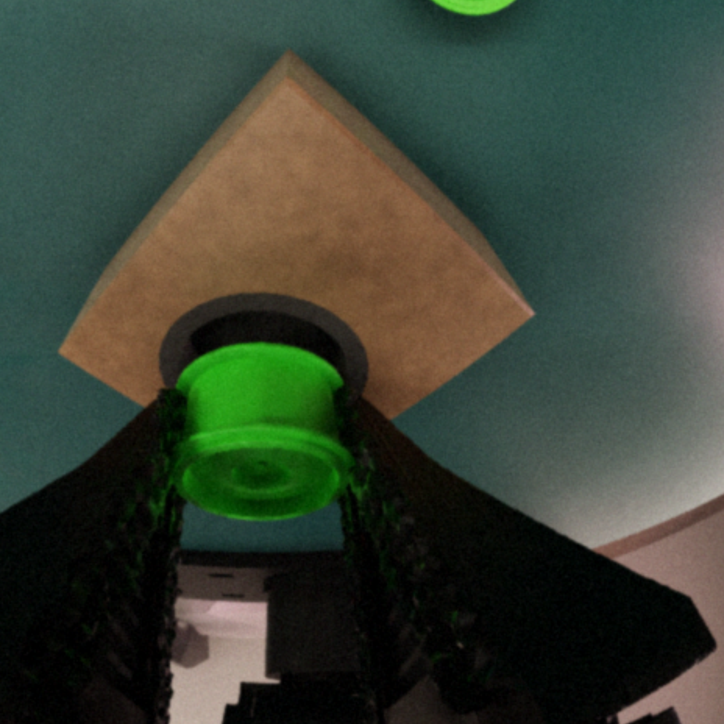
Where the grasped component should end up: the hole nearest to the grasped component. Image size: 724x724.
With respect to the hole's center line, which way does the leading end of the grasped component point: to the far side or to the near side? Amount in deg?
3° to the near side
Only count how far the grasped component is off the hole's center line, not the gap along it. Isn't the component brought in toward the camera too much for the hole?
No
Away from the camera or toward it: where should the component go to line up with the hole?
Toward it
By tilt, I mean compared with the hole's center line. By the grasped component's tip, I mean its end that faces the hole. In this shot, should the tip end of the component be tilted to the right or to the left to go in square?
It should be tilted to the right.
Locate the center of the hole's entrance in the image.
(262, 376)
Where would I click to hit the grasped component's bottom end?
(260, 395)
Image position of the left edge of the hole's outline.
(178, 368)
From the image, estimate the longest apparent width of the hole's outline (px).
170
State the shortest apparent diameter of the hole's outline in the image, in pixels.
117
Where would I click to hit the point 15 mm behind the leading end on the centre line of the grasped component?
(260, 456)
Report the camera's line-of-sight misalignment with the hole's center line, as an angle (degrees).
46
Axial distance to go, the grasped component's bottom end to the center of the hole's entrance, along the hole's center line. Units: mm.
4.5 mm
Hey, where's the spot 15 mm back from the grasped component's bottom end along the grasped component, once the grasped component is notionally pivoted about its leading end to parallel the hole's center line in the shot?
(256, 454)
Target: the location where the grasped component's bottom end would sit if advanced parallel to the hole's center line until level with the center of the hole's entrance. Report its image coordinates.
(261, 379)
